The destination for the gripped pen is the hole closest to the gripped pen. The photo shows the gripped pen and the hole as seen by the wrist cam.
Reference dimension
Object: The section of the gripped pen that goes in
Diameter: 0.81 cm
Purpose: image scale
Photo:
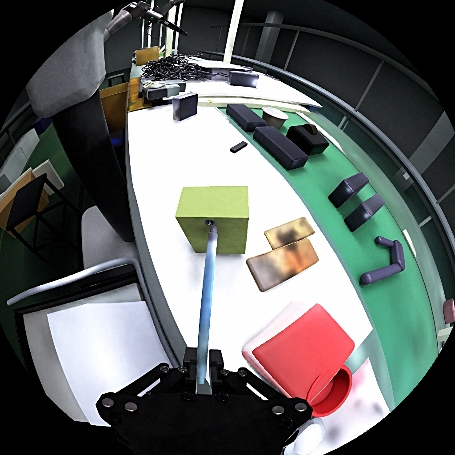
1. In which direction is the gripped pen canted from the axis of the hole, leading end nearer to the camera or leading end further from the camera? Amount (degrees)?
4 degrees nearer
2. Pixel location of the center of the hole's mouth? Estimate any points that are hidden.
(209, 222)
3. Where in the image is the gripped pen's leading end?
(213, 227)
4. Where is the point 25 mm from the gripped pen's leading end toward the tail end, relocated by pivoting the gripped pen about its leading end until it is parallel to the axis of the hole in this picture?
(211, 254)
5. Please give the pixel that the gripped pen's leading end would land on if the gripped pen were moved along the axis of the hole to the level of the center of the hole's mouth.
(214, 224)
